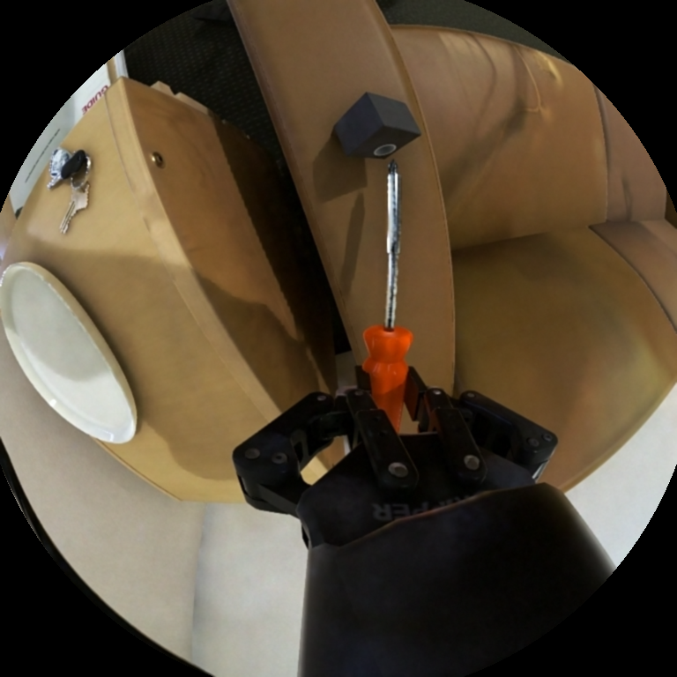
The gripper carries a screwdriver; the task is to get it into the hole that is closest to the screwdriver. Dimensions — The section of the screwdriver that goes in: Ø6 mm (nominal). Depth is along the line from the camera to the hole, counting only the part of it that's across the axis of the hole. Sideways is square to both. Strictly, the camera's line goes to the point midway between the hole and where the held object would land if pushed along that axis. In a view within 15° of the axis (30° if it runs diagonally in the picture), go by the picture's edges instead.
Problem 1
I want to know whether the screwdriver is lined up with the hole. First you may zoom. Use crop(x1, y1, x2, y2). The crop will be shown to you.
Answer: crop(350, 120, 450, 220)
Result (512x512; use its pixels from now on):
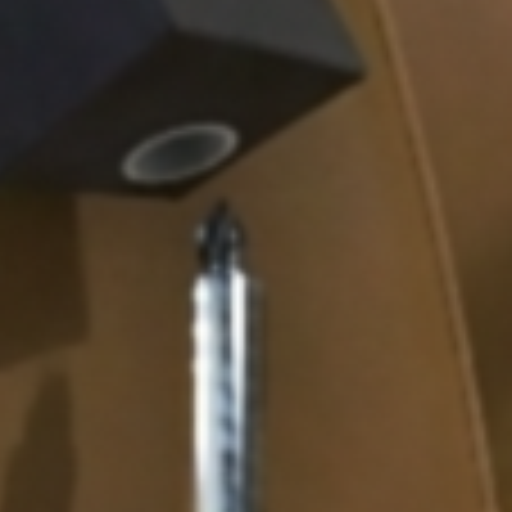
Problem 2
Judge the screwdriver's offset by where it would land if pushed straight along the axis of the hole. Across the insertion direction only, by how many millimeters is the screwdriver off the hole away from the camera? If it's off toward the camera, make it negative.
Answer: +7 mm
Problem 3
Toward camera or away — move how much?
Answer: 7 mm toward the camera.
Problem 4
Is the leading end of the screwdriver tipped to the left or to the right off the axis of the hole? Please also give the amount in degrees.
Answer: Right, 20°
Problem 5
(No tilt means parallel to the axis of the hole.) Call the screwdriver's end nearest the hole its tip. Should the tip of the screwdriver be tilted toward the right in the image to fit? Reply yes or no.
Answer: no
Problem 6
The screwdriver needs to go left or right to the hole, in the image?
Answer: Left
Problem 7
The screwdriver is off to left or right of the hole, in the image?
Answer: Right
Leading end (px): (223, 199)
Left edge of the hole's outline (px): (133, 170)
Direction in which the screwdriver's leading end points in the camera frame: [0.01, -0.94, -0.33]
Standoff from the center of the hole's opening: 4 mm
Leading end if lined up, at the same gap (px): (194, 184)
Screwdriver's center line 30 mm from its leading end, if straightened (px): (316, 430)
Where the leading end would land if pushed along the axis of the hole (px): (210, 170)
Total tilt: 20°
